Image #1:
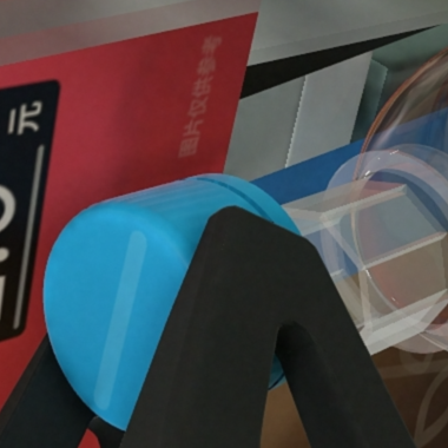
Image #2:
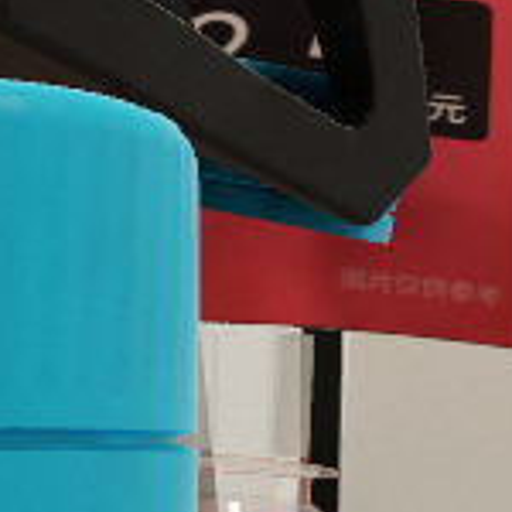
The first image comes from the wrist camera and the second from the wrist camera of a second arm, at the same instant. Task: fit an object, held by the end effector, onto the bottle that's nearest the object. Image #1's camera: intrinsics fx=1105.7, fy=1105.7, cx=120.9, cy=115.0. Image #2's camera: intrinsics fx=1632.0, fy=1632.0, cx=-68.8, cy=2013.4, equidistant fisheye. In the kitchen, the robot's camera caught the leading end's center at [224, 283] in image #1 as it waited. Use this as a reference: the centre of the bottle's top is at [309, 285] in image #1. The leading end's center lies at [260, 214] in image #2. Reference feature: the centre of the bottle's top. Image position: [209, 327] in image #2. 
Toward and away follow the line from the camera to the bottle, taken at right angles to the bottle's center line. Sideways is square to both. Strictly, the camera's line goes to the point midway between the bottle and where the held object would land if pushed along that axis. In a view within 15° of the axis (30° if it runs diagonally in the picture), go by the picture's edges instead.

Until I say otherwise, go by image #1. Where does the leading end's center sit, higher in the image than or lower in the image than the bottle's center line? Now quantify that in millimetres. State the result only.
4 mm higher

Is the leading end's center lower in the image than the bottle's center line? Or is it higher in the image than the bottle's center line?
Higher

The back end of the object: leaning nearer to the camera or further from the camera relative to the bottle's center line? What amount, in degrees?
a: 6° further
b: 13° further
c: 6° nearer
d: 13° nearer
d

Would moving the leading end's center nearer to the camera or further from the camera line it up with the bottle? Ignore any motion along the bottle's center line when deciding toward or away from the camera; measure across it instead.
Further

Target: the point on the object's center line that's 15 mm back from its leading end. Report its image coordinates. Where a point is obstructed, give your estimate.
[149, 311]

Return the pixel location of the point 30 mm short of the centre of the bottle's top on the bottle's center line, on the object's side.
[141, 351]

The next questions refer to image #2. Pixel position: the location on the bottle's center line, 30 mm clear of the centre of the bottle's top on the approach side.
[212, 115]

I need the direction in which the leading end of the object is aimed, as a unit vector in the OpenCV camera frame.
[-0.09, 0.38, 0.92]

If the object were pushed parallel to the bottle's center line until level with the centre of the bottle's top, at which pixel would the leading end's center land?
[257, 331]

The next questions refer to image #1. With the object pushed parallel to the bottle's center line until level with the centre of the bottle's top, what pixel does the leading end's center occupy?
[313, 251]
